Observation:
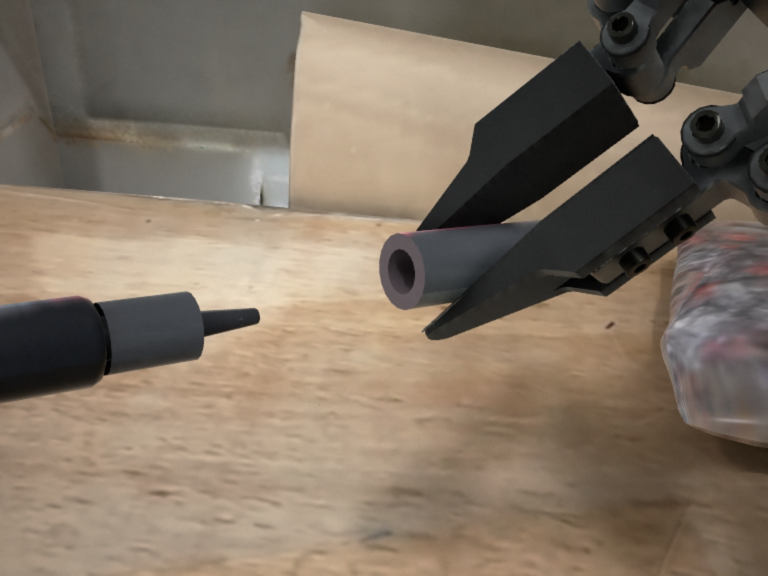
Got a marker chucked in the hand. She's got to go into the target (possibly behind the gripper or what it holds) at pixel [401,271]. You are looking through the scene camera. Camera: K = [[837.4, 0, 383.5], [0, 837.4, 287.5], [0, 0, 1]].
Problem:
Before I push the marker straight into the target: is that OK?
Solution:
No. Move the marker 5 mm toward the top of the picture. Then push it straight in.
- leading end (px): (257, 315)
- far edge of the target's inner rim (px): (388, 273)
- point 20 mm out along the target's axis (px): (314, 282)
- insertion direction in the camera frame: [0.82, -0.11, 0.57]
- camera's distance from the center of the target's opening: 16.6 cm
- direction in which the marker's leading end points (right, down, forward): [0.82, -0.12, 0.56]
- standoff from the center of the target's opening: 33 mm
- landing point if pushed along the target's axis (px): (405, 294)
